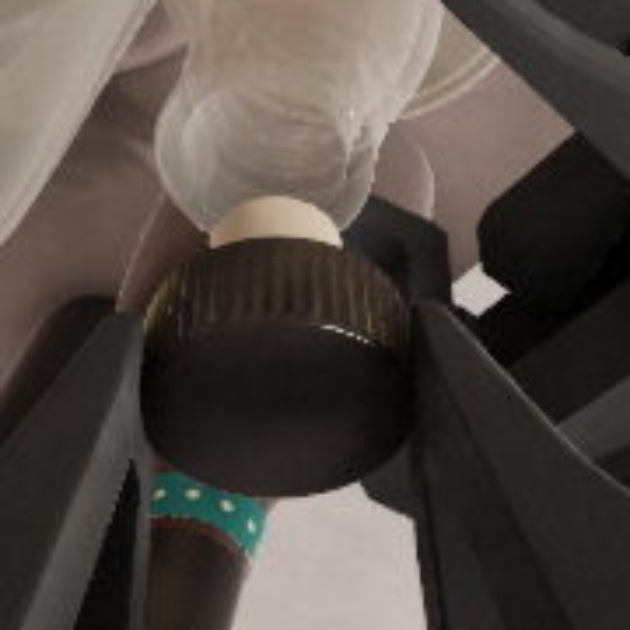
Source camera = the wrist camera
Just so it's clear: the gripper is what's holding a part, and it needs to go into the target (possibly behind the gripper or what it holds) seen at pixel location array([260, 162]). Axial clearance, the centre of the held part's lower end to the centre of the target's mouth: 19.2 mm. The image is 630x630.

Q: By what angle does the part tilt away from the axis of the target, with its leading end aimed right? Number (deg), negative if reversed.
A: -12
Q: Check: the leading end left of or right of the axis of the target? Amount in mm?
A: 4.8 mm right
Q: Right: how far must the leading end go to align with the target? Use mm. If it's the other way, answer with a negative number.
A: -4.8
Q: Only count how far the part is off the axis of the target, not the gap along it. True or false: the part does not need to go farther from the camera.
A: False
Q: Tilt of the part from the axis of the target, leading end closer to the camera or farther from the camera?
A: Closer
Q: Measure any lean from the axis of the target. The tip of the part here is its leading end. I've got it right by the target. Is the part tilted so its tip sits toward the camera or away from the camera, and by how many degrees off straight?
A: Tip toward the camera, 2°
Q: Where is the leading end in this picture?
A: [274, 243]
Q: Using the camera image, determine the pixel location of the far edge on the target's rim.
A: [239, 229]
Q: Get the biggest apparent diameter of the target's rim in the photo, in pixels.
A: 172
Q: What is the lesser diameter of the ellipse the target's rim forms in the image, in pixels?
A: 145
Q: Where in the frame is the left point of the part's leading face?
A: [210, 230]
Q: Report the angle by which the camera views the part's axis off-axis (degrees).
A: 40
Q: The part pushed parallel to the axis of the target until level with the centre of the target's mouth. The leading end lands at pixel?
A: [299, 161]
